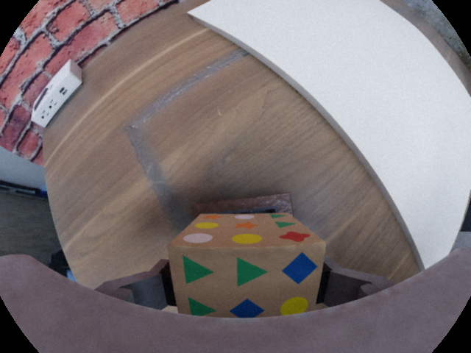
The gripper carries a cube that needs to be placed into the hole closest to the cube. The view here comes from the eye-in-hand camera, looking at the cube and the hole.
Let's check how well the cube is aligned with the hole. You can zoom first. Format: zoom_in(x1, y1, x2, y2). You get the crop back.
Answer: zoom_in(130, 180, 290, 340)
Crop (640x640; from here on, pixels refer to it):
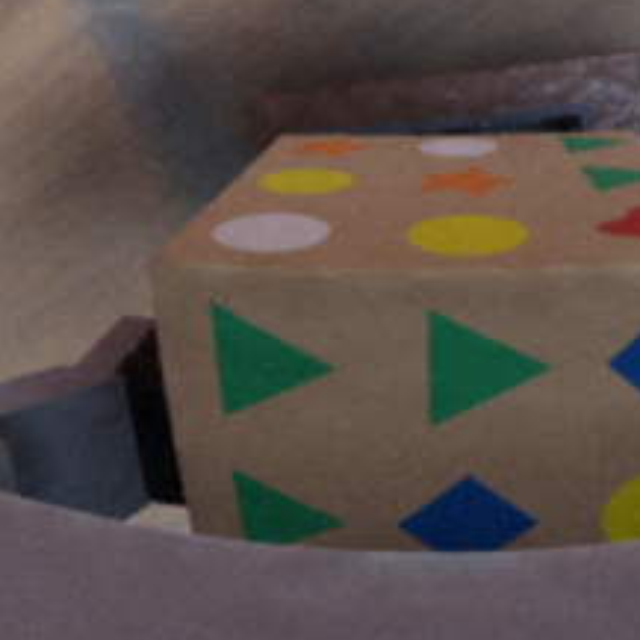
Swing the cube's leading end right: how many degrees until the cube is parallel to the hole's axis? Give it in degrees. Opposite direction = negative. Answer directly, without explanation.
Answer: 2
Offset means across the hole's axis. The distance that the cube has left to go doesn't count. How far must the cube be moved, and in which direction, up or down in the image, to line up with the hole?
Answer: 1.0 mm down
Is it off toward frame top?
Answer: Yes
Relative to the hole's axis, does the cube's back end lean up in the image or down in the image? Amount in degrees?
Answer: down, 12°
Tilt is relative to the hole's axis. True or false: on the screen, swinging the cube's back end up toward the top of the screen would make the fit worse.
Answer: False
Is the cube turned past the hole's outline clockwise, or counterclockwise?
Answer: clockwise
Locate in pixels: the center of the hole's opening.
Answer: (458, 266)
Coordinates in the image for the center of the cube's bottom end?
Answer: (457, 297)
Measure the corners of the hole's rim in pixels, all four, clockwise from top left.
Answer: (307, 144), (580, 113), (607, 375), (338, 401)
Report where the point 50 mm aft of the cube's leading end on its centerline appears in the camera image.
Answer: (466, 498)
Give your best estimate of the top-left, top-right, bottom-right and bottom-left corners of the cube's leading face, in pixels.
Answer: (280, 133), (632, 128), (612, 424), (300, 428)
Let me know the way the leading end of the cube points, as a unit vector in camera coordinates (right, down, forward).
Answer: [0.03, 0.00, 1.00]
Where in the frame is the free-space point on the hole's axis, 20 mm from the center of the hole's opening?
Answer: (456, 286)
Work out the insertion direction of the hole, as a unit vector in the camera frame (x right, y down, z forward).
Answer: [0.07, 0.20, 0.98]
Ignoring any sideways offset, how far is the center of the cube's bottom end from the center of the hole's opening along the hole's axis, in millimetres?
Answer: Can't tell exactly from nearly end-on: roughly 19 to 35 mm. A side view would settle it.
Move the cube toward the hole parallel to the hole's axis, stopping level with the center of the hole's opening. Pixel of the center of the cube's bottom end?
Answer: (461, 261)
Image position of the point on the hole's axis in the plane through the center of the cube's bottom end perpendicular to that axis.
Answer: (454, 303)
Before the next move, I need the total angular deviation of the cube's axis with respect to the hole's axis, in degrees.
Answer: 12°
